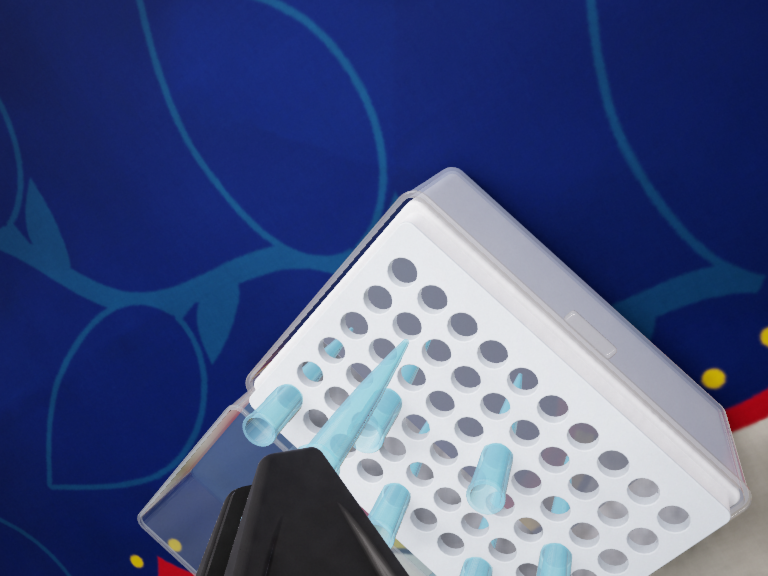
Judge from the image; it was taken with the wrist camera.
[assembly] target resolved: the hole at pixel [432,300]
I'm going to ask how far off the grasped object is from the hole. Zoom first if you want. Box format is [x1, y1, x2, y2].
[320, 250, 510, 440]
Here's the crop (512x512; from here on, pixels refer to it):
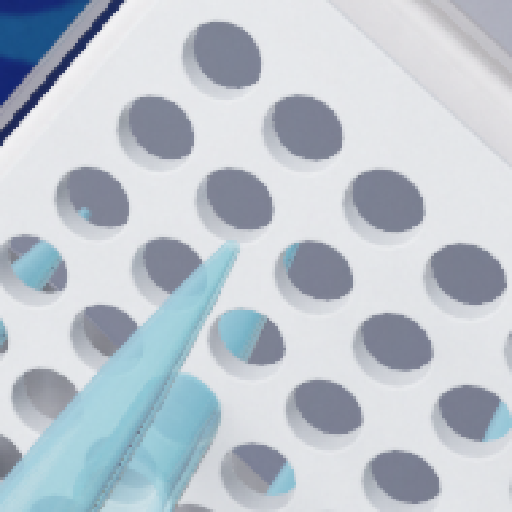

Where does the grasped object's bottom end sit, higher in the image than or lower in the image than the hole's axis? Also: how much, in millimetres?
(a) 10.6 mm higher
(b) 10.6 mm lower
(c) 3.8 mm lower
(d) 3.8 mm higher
c

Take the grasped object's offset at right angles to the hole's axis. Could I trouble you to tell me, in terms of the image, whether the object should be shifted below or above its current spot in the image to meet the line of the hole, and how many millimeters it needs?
Above, 3.8 mm

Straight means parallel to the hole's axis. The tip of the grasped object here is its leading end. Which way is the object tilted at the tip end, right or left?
Right

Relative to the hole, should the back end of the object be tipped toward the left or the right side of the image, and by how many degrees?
Toward the right side, 2 degrees

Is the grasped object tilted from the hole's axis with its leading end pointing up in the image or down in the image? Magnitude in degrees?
up, 3°

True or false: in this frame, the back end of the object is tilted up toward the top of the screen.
False
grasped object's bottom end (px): (232, 247)
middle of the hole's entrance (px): (302, 135)
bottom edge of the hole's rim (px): (301, 174)
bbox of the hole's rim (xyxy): [263, 96, 342, 173]
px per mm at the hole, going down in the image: 9.8
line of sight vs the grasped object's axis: 31°
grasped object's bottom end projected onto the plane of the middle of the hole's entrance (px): (286, 171)
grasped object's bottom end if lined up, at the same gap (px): (249, 208)
